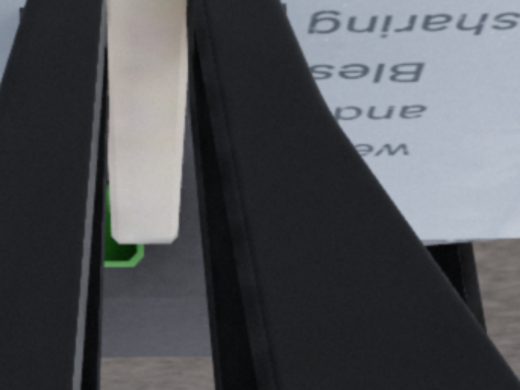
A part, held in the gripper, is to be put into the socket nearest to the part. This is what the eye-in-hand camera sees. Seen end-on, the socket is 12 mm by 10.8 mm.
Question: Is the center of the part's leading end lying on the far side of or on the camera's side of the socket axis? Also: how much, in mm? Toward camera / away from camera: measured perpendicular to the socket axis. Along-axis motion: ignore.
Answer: 2.9 mm to the camera's side

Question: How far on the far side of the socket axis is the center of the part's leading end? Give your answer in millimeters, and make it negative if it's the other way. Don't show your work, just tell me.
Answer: -2.9

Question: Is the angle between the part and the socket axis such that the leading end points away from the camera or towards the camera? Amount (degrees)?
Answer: 1° towards

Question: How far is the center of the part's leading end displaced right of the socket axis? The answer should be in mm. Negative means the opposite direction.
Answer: 7.0

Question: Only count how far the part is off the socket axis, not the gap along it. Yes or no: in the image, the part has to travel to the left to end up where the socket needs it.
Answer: Yes
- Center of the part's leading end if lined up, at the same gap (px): (94, 195)
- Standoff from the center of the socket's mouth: 12.3 mm
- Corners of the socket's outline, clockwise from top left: (56, 190), (135, 189), (137, 260), (55, 262)
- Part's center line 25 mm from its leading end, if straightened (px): (145, 147)
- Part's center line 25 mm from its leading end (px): (144, 145)
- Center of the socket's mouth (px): (96, 225)
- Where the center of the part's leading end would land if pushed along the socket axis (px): (143, 244)
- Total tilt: 1°
